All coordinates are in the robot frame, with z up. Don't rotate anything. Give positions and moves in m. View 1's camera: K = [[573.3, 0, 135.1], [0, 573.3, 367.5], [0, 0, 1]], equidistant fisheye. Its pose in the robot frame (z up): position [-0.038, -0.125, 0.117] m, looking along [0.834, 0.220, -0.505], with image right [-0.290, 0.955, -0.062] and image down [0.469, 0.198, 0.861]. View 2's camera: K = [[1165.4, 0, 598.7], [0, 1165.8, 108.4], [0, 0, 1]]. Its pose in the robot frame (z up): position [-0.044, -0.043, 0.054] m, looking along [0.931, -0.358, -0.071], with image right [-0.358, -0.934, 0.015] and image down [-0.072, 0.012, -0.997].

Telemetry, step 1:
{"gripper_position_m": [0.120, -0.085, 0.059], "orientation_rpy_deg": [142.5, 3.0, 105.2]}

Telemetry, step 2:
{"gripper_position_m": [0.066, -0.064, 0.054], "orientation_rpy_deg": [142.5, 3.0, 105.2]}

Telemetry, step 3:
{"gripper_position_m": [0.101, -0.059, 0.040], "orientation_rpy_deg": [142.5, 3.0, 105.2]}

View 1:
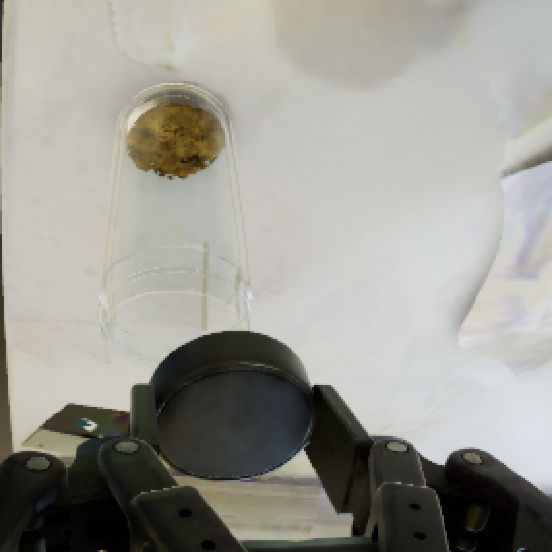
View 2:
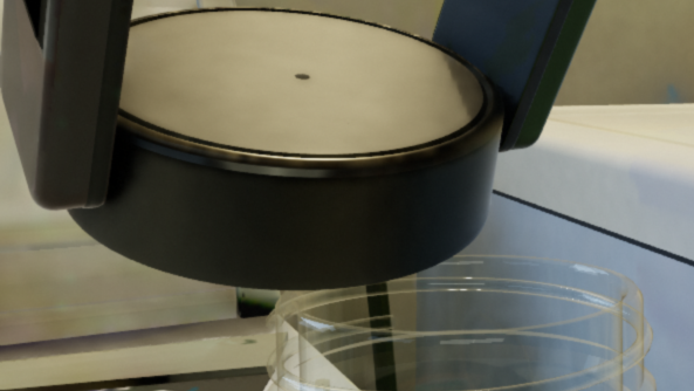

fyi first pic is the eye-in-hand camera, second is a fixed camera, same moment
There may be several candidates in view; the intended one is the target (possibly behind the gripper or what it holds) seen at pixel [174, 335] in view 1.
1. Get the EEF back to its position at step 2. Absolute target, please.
[0.066, -0.064, 0.054]
